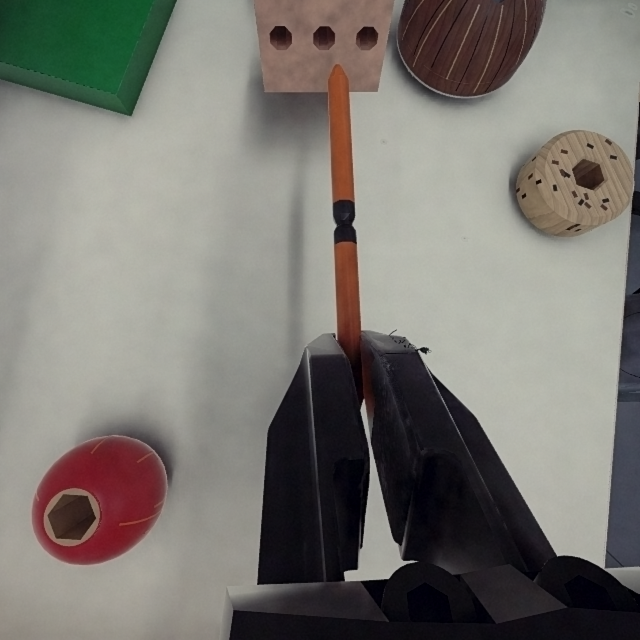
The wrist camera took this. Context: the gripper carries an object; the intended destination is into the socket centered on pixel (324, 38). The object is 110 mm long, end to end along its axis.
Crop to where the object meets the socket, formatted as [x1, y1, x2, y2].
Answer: [200, 0, 430, 230]
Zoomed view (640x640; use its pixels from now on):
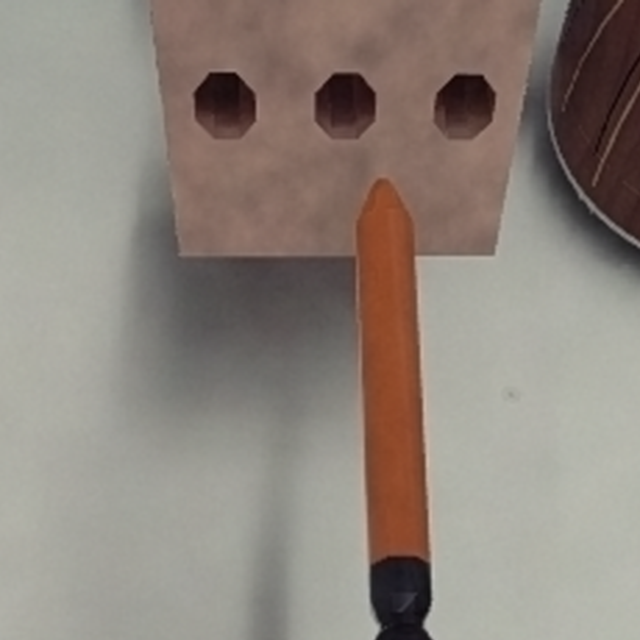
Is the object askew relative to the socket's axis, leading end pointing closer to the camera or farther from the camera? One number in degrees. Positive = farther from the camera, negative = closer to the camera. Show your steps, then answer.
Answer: If it were straight, the object would be seen about 34° from end-on
It's seen about 44° from end-on
Its tail end leans 44 - 34 = 10° farther from the camera, so its leading end points closer to the camera
=> -10
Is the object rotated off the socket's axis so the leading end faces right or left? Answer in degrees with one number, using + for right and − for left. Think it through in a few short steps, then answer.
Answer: Leading end at [382, 188]
50 mm back along its center line: [399, 584]
If it were straight, that would be at [412, 530]
The difference has a component of 15.7 px left
At about 9.83 px/mm, that's 15.7 / 9.83 = 1.6 mm
Its tail end leans asin(1.6 / 50) = 2° that way, so its leading end points right
=> 2
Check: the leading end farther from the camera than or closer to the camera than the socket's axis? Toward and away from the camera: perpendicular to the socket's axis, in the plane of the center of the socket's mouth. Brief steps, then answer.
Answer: Leading end at [382, 188], socket at [345, 107]
Gap along the axis ≈ 23.9 mm
Pushed straight in, it lands at [371, 60]
Its miss has a component of 43.2 px closer to the camera
Scale that way ≈ 8.71 px/mm
Offset = 43.2 / 8.71 = 5.0 mm
=> Closer
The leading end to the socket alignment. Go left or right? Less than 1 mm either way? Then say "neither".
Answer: Left
